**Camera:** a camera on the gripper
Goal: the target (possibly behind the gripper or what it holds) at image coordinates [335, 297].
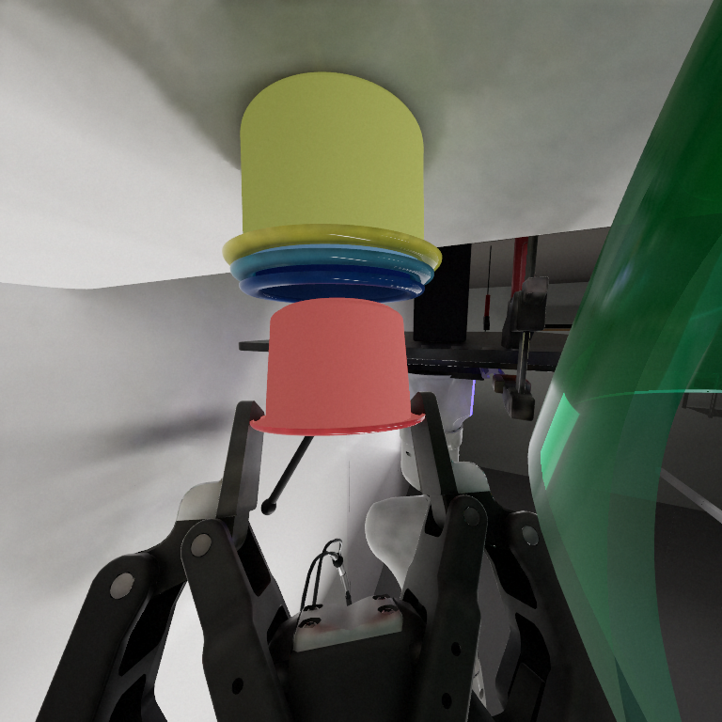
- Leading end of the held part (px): [338, 318]
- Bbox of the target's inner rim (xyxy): [257, 284, 409, 304]
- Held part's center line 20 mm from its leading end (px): [339, 364]
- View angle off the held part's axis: 74°
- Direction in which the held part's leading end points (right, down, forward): [-0.03, -0.99, 0.11]
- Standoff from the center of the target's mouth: 9.1 mm
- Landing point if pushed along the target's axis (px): [337, 297]
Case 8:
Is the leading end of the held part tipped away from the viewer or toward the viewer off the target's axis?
Away
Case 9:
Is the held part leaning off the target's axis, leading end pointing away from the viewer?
Yes
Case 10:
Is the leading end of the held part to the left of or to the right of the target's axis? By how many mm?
1.0 mm right
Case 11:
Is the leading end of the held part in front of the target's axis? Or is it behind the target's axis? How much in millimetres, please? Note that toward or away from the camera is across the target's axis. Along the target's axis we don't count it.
Hard to tell from this view: somewhere between 12.0 mm in front and 3.0 mm behind. I'd look again from closer, or from another side.
